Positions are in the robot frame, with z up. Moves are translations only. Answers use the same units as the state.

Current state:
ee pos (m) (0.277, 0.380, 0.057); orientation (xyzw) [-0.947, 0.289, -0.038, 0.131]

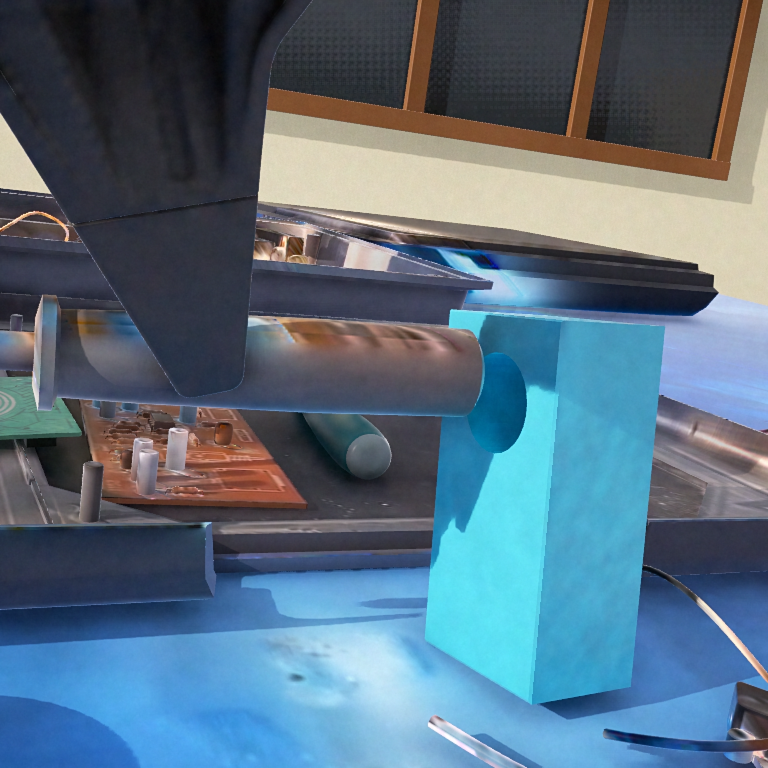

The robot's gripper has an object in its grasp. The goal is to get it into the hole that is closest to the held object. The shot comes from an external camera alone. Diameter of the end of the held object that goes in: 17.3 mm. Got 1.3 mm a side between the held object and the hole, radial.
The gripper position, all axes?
(0.277, 0.380, 0.057)

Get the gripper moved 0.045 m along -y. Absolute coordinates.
(0.277, 0.335, 0.057)
